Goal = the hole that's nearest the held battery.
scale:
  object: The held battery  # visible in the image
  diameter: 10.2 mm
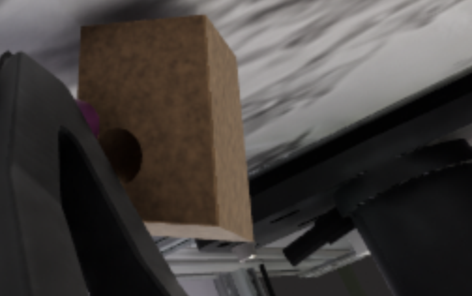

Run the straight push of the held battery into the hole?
Not yet. Swing the held battery's back end 7 degrees toward the top of the picture and 3 degrees to the near side, pivoting on its leading end. Move the held battery 2 mm toward the bottom of the picture and 9 mm to the near side. Then guide it straight in.
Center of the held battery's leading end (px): [80, 127]
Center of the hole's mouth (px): [116, 156]
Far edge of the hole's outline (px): [94, 144]
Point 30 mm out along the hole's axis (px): [49, 120]
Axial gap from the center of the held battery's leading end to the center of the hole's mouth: 3 mm
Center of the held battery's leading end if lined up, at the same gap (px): [111, 153]
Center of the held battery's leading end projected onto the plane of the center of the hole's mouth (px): [85, 130]
